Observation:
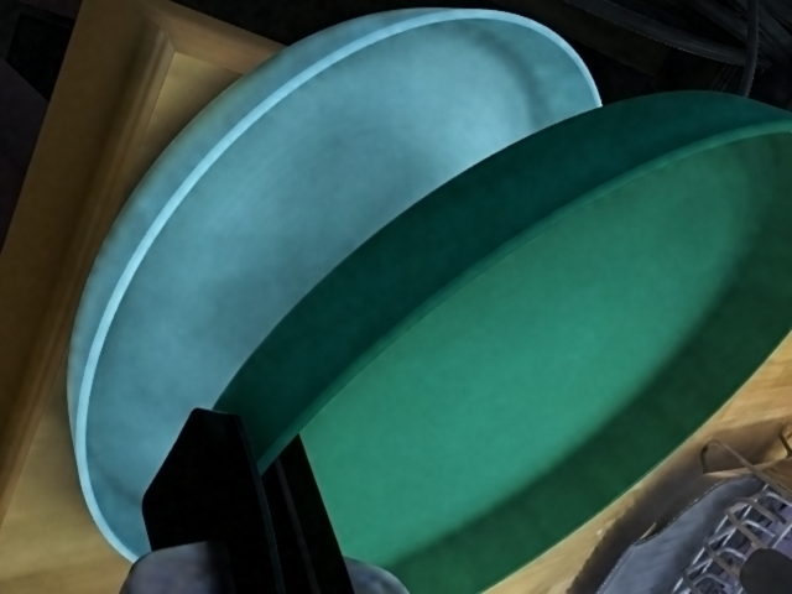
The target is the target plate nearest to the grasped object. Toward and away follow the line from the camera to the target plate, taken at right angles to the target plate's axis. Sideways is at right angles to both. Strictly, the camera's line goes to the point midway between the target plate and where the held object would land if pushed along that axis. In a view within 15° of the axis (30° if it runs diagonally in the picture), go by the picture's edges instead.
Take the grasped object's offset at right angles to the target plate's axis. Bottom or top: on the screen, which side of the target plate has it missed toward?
top

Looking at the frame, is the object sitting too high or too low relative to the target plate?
Too high

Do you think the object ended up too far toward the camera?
Yes

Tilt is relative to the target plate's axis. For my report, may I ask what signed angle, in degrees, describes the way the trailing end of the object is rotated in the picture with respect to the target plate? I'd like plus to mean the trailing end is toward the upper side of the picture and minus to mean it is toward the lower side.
-12°

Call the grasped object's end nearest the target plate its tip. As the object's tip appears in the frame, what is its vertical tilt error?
Tip tilted up
